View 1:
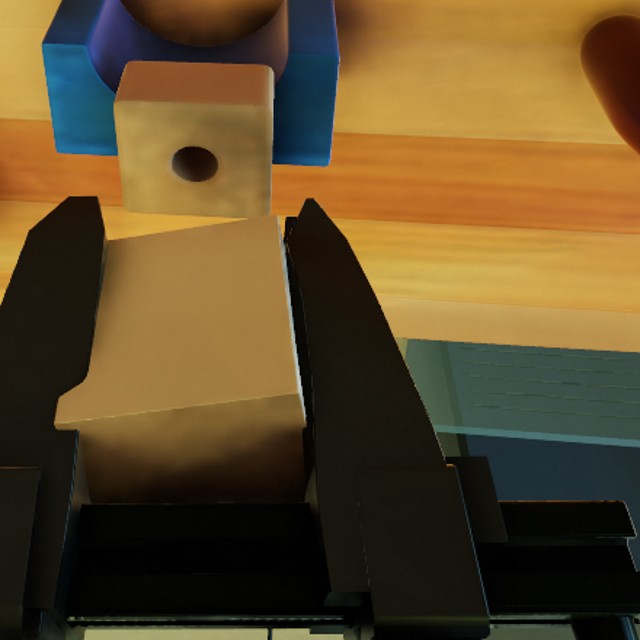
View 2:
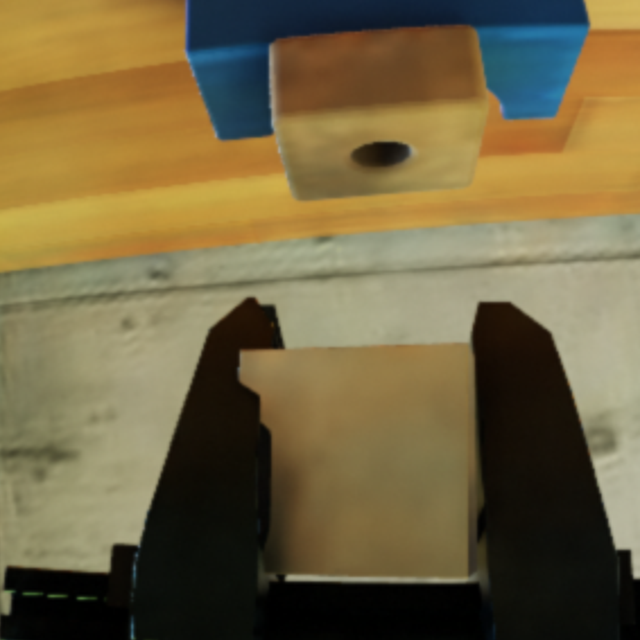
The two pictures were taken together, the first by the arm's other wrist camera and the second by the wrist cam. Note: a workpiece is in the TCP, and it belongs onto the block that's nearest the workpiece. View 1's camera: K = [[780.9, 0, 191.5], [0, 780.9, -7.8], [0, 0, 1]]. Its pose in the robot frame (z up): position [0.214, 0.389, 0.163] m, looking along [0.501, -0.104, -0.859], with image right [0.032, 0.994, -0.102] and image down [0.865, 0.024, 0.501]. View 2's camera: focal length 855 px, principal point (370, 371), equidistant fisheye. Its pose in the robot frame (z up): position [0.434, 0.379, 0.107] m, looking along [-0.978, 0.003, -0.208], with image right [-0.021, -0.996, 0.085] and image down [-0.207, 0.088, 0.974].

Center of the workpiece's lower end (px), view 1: (199, 294)
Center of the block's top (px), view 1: (193, 164)
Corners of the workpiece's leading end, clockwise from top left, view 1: (84, 243), (277, 213), (305, 342), (131, 365)
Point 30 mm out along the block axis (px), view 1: (175, 293)
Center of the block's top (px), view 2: (382, 159)
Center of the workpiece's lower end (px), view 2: (373, 366)
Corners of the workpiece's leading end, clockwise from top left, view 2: (239, 350), (468, 342), (484, 379), (301, 384)
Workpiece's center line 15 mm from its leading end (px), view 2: (372, 472)
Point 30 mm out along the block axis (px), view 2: (401, 352)
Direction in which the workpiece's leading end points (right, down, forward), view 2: [0.01, -0.99, 0.17]
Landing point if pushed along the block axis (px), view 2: (355, 166)
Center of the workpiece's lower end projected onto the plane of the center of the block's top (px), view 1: (214, 159)
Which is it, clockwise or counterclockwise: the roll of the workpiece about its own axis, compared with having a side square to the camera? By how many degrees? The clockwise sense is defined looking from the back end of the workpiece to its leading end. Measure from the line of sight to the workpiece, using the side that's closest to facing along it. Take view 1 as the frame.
12° counterclockwise
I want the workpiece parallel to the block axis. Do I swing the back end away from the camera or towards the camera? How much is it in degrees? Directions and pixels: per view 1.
3° away
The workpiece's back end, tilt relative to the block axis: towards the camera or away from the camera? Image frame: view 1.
Towards
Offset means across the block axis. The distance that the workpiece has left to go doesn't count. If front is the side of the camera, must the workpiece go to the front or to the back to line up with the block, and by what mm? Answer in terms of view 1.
To the back, 2 mm.
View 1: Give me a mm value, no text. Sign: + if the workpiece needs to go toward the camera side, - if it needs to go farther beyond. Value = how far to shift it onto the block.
-2
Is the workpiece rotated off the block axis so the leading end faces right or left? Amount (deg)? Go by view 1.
5° left
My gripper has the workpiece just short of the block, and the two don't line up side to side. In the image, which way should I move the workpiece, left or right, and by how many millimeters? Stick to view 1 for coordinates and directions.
Left, 4 mm
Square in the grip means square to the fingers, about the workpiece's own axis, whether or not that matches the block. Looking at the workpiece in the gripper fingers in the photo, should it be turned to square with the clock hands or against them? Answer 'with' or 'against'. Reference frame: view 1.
with
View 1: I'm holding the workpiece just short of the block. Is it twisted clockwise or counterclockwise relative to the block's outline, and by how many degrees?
Counterclockwise, 10 degrees.
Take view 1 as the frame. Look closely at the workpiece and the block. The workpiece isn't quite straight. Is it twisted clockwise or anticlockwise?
anticlockwise
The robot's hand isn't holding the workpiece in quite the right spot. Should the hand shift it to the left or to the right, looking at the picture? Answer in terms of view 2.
It should shift it to the right.
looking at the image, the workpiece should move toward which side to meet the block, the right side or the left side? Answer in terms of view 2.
the right side
